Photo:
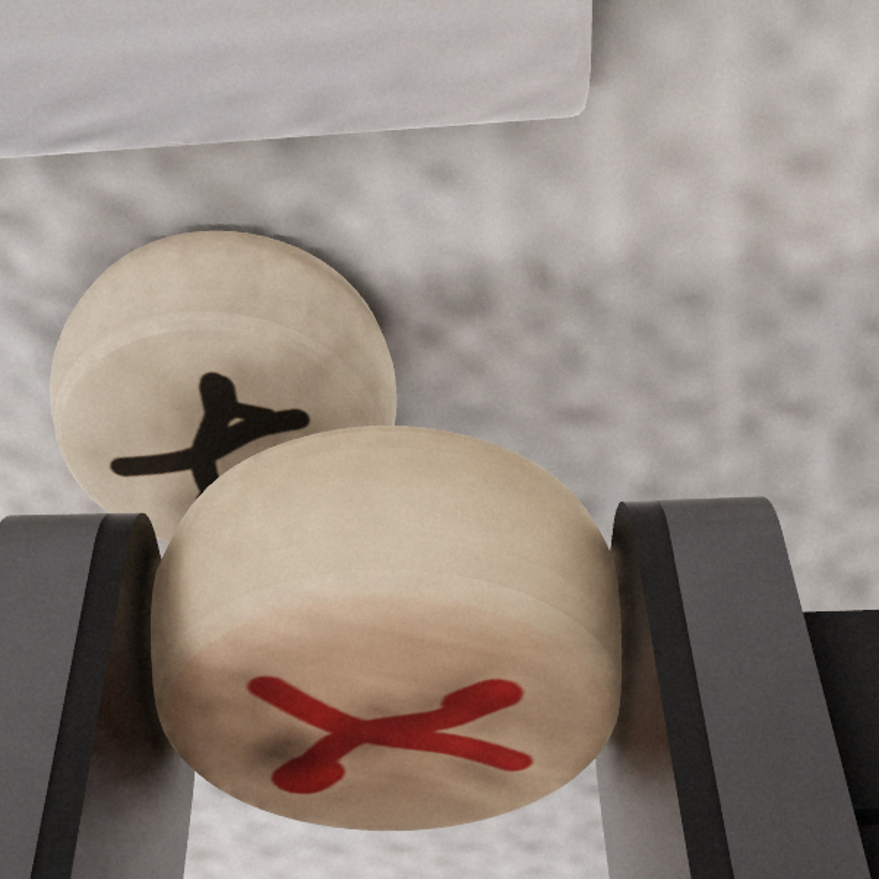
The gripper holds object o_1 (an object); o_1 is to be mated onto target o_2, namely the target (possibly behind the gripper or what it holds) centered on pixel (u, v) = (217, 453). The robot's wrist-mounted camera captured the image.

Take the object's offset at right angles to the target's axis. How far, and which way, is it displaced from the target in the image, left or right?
11.0 mm right

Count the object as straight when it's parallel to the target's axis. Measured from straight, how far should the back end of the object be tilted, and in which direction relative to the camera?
2°, toward the camera

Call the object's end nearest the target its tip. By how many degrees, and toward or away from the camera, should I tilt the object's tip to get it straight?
2 degrees, away from the camera.

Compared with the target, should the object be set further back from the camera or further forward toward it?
Further back

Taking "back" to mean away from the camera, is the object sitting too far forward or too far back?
too far forward

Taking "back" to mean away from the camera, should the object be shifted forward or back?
back
